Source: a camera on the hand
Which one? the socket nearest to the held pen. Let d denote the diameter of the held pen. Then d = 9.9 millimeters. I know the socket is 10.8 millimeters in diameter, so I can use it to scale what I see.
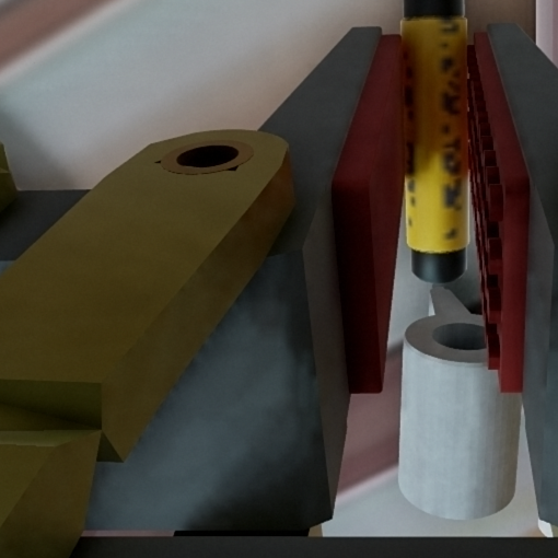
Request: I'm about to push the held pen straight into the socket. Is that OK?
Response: Not yet. Swing the held pen's tail end 4° to the right, pivoting on its leading end. Move the held pen 0.47 cm to the right. Then guide it straight in.
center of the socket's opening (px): (464,336)
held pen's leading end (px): (438,276)
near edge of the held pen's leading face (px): (437,285)
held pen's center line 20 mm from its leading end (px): (436,153)
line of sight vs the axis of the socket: 66°
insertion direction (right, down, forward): [-0.04, 0.98, 0.21]
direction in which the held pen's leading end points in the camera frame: [0.03, 0.98, 0.21]
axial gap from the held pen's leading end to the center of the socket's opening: 0.99 cm
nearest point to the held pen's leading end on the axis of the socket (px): (467,278)
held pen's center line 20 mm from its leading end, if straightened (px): (444,153)
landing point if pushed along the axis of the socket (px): (436,333)
